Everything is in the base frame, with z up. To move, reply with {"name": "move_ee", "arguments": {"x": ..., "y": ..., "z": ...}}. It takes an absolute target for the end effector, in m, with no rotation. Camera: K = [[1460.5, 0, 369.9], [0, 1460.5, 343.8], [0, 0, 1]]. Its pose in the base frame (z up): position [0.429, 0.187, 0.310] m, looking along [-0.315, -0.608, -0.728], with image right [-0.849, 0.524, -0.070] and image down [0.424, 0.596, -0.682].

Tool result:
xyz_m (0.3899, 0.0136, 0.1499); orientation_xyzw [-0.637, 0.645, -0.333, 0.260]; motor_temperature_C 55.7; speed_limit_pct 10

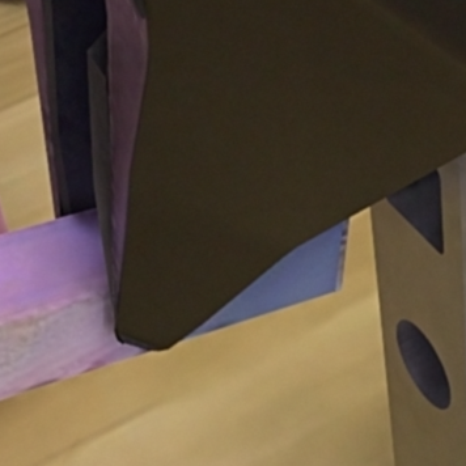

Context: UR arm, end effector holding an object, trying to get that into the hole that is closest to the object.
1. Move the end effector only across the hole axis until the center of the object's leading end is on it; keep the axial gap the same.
{"name": "move_ee", "arguments": {"x": 0.3899, "y": 0.0211, "z": 0.1560}}

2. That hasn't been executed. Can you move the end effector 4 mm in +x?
{"name": "move_ee", "arguments": {"x": 0.3939, "y": 0.0136, "z": 0.1499}}

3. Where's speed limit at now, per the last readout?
10%
